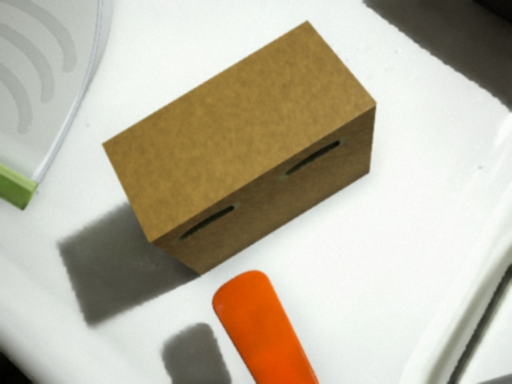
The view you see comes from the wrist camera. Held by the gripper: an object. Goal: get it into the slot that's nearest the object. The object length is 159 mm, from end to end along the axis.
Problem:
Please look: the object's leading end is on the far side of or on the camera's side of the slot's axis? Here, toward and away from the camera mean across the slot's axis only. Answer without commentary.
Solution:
Far side
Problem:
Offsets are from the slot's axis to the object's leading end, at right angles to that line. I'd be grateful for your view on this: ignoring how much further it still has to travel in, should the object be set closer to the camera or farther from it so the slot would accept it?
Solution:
closer
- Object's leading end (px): [233, 278]
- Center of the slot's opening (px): [205, 223]
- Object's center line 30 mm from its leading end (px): [273, 354]
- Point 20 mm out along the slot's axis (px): [231, 269]
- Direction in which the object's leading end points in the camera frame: [-0.47, -0.79, 0.39]
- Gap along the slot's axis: 20.0 mm
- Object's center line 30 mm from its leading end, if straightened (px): [274, 353]
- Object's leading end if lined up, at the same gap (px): [231, 269]
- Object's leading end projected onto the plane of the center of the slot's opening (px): [208, 233]
